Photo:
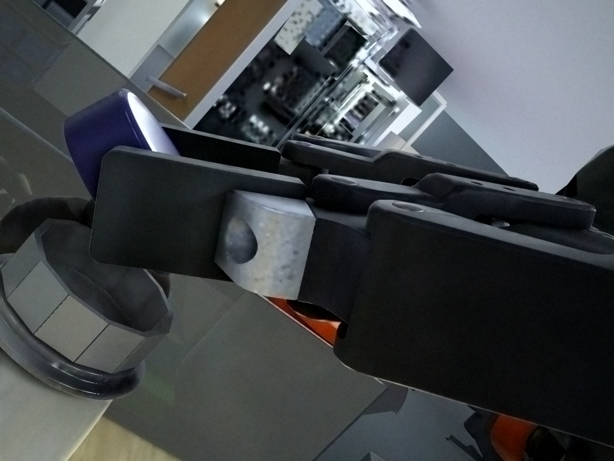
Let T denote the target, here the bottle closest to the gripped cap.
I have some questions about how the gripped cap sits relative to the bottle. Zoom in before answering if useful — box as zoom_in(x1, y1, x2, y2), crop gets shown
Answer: zoom_in(0, 40, 350, 390)
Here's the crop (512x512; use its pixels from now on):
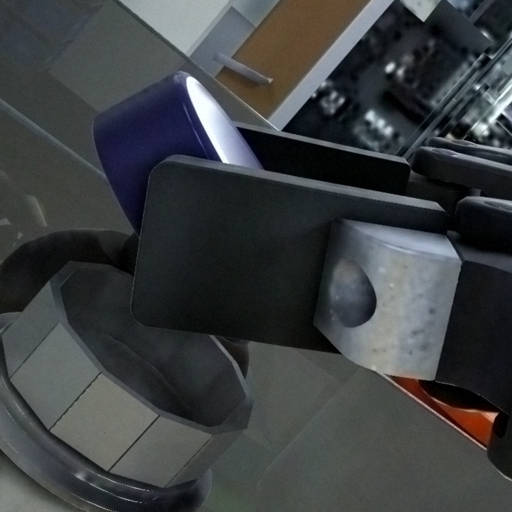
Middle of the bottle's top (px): [159, 344]
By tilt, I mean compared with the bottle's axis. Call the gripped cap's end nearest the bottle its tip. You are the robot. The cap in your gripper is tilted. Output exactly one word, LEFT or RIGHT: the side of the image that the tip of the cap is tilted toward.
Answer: LEFT
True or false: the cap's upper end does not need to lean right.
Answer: true
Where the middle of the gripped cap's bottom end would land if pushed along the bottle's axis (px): [132, 281]
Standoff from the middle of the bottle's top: 11 mm
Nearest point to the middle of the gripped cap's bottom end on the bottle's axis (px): [205, 291]
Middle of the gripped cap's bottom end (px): [175, 231]
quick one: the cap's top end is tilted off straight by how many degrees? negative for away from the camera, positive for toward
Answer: -6°
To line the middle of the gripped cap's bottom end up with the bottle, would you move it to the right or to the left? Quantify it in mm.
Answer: 9 mm right
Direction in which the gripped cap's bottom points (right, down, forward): [-0.86, 0.51, 0.00]
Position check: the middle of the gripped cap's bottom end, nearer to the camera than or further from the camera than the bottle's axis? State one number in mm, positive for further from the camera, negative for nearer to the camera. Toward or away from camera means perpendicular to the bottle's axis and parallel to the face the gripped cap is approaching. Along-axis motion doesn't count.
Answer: 12
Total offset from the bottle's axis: 15 mm
